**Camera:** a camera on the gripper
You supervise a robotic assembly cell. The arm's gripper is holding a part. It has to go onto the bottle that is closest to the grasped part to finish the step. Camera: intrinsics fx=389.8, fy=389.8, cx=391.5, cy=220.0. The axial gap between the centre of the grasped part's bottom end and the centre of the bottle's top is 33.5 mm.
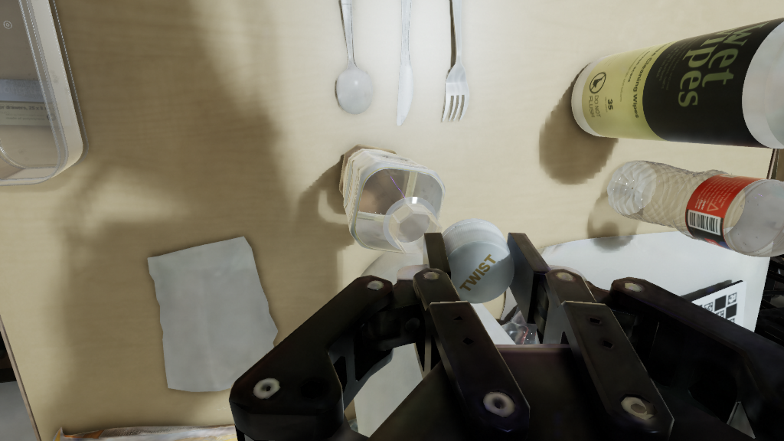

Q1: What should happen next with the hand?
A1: Tilt the part's rear end 11° right and 6° toward the top of the picture, pivoting on its leading end. Move the part 16 mm left and 2 mm toward the bottom of the picture. Then push it straight on.
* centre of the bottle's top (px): (418, 234)
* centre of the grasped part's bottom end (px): (469, 250)
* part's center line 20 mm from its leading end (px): (478, 271)
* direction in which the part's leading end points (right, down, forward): [0.02, -0.36, 0.93]
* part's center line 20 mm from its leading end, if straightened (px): (487, 266)
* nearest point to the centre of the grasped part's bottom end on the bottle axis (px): (436, 256)
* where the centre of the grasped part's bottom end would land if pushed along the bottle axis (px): (447, 229)
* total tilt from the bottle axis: 13°
